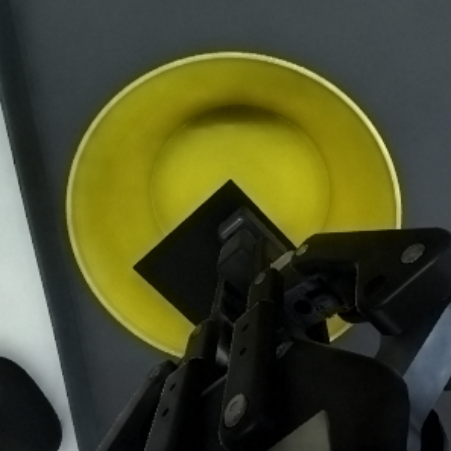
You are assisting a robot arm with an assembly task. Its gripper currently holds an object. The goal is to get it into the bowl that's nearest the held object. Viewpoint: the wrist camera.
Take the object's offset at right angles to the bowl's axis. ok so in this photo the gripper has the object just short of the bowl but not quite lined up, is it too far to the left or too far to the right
too far to the left

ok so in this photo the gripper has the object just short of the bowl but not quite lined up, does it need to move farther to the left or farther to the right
farther to the right

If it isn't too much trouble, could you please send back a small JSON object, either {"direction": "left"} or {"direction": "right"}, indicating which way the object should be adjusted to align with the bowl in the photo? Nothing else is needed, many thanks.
{"direction": "right"}

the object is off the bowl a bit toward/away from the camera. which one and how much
away, 17.6 mm

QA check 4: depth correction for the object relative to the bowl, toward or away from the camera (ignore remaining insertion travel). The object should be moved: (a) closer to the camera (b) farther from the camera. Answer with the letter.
a
